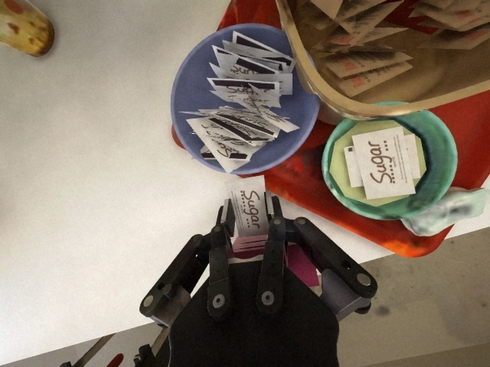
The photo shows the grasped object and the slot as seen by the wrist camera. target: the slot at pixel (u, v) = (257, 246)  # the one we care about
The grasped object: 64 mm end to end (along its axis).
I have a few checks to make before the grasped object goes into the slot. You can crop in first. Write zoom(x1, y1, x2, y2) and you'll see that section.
zoom(210, 180, 310, 280)
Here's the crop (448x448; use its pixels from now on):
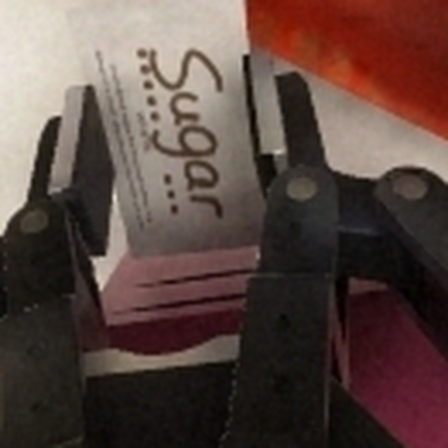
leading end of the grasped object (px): (199, 252)
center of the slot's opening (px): (211, 299)
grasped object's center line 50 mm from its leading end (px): (162, 52)
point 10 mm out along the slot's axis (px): (201, 253)
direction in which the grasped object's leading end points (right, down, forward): [0.18, 0.98, 0.11]
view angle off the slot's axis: 69°
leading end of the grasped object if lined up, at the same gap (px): (208, 285)
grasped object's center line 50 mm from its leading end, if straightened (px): (158, 50)
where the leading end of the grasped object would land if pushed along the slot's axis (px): (201, 264)

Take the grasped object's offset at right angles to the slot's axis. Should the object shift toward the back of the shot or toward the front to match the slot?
Toward the front

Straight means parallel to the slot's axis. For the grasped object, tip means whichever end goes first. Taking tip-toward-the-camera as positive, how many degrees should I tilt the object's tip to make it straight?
7 degrees

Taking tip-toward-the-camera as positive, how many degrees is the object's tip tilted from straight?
-7 degrees
